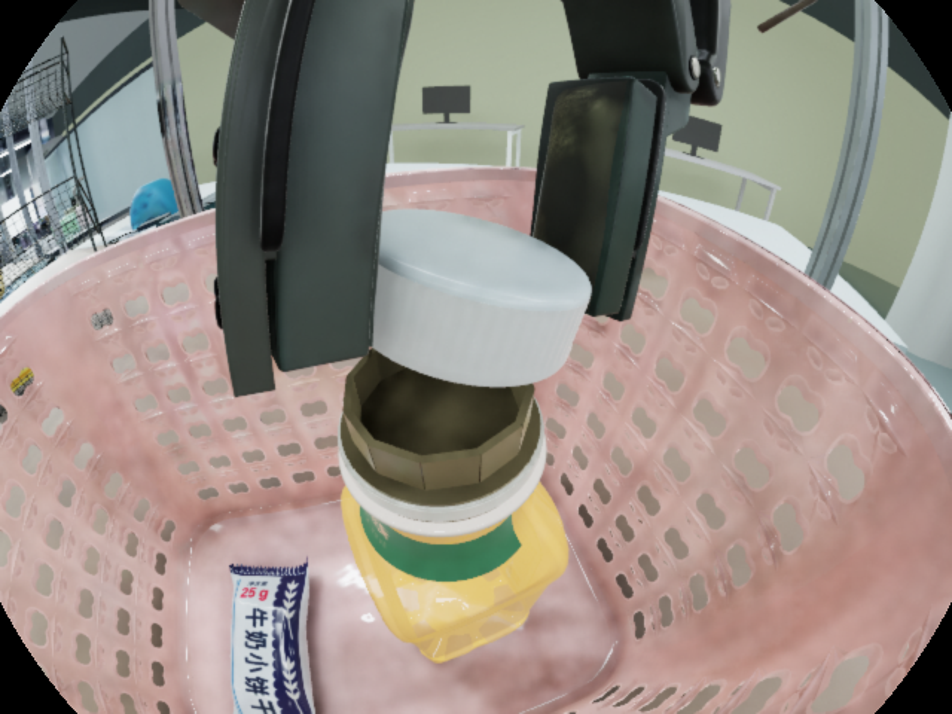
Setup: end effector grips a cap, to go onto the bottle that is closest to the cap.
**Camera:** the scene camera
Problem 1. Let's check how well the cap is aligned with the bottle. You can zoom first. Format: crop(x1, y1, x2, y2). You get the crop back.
crop(270, 140, 670, 540)
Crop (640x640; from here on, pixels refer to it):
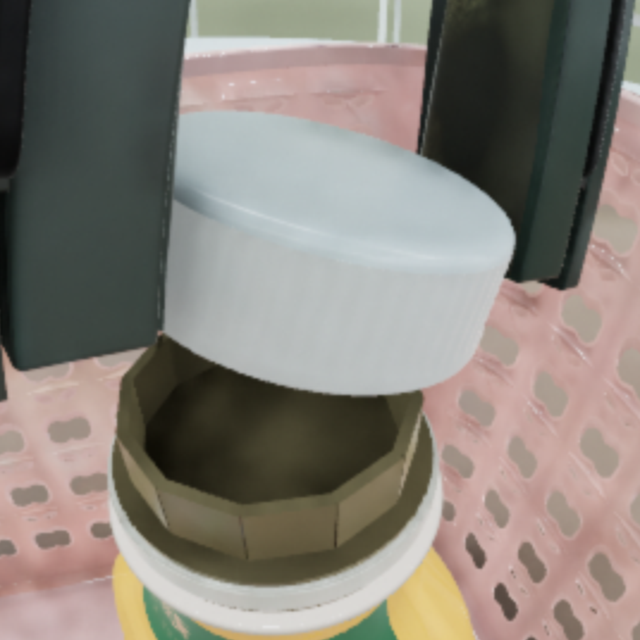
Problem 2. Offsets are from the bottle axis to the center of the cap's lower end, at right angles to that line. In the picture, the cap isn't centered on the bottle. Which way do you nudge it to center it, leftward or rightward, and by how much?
Leftward, 4.3 mm
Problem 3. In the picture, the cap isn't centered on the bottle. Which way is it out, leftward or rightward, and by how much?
Rightward, 4.3 mm
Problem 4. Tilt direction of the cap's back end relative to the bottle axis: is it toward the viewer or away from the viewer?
away
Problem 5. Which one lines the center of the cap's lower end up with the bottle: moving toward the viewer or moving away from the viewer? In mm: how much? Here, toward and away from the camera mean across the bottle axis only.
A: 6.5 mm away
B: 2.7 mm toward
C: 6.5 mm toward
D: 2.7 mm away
C
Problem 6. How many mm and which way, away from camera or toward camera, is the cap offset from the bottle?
6.5 mm away from the camera.
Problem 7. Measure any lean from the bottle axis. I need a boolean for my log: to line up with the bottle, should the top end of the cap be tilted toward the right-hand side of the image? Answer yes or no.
no
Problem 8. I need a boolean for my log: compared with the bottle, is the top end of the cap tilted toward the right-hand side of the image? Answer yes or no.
yes
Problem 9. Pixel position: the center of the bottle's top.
(266, 388)
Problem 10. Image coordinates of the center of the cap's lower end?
(302, 277)
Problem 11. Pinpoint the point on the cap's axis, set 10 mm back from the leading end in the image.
(326, 190)
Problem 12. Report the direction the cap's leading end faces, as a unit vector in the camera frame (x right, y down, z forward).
[-0.25, 0.81, 0.54]
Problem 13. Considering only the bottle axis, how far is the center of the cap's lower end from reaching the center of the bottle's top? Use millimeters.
9.7 mm
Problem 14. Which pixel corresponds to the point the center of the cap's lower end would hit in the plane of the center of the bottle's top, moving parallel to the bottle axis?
(304, 348)
